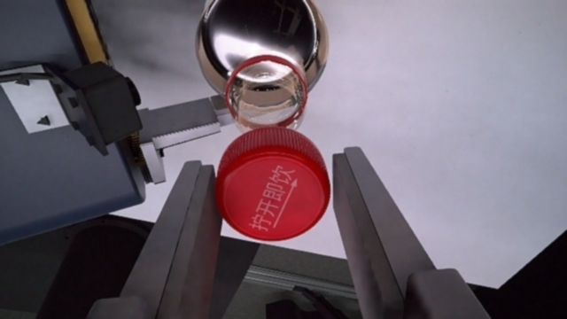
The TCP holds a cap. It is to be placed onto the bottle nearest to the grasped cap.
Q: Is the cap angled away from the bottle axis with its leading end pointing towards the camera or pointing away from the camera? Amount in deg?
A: away, 8.4°

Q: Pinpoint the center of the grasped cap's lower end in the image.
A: (272, 174)

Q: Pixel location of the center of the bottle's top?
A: (268, 113)

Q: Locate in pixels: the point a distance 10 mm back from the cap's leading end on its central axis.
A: (273, 194)

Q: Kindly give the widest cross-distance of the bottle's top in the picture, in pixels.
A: 73 px

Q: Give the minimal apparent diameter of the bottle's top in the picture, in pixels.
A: 63 px

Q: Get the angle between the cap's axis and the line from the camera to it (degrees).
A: 31.1°

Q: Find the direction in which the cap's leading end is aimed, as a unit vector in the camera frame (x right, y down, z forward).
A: [-0.05, -0.48, 0.87]

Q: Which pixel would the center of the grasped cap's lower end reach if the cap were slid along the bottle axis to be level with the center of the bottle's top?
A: (267, 115)
